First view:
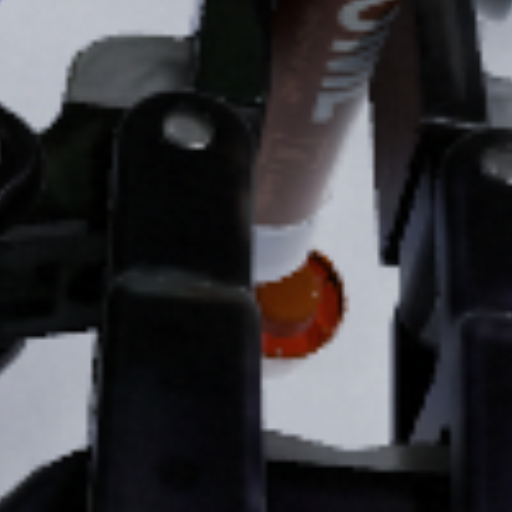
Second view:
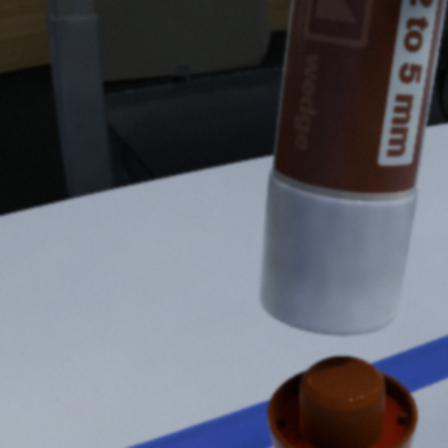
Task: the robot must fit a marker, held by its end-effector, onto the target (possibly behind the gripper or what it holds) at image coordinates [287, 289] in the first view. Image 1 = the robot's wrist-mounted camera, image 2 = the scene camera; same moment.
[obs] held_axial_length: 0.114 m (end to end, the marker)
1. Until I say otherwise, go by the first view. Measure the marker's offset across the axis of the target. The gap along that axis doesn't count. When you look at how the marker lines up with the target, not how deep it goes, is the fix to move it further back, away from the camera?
No
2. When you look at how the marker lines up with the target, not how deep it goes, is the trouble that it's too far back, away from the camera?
Yes
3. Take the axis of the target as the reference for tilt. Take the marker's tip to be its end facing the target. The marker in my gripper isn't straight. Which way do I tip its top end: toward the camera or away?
Toward the camera.
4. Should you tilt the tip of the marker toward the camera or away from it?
away
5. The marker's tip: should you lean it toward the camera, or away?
away
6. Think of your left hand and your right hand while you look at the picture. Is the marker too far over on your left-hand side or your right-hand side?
It's too far over on the left-hand side.
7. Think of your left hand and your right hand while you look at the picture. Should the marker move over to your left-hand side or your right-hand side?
It should move over to the right-hand side.
